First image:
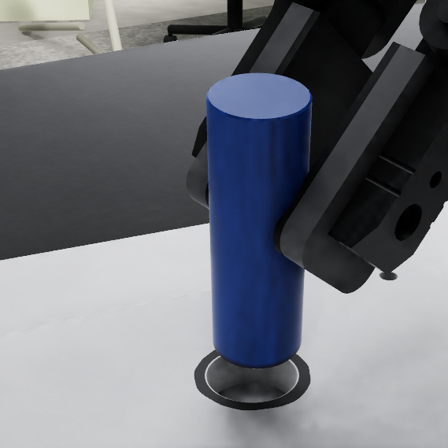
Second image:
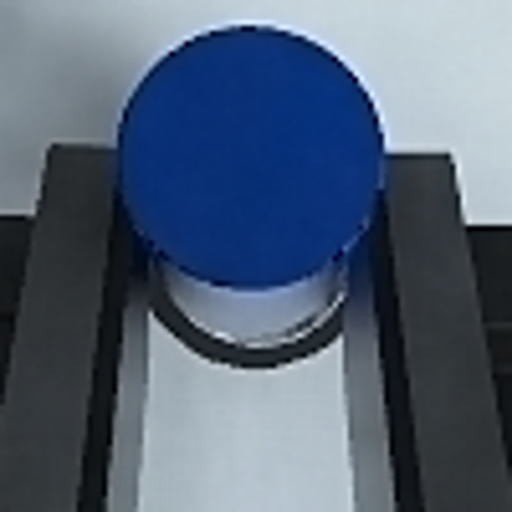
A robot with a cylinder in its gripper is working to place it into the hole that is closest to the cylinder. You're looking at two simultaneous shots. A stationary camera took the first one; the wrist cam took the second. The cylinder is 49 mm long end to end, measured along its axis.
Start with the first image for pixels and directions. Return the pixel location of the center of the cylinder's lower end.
(257, 340)

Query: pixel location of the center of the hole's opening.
(252, 374)

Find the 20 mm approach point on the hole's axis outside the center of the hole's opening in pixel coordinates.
(252, 280)

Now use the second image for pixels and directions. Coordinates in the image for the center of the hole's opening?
(257, 250)

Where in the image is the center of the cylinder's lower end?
(248, 244)

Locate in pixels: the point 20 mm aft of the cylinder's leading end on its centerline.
(248, 216)

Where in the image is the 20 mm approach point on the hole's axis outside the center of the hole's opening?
(287, 250)

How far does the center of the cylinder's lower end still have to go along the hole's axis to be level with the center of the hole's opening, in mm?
9 mm

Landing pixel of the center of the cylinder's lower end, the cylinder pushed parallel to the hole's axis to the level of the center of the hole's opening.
(237, 245)

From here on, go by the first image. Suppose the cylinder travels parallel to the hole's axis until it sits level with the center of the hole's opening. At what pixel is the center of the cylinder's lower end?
(257, 379)

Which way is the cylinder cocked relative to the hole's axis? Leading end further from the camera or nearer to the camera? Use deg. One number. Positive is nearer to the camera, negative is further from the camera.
-8.6

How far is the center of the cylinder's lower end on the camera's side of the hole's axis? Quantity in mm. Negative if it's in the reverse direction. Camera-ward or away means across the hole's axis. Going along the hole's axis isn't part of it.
2

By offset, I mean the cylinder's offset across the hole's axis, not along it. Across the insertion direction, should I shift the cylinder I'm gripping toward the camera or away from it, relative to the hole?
I should shift it away from the camera.
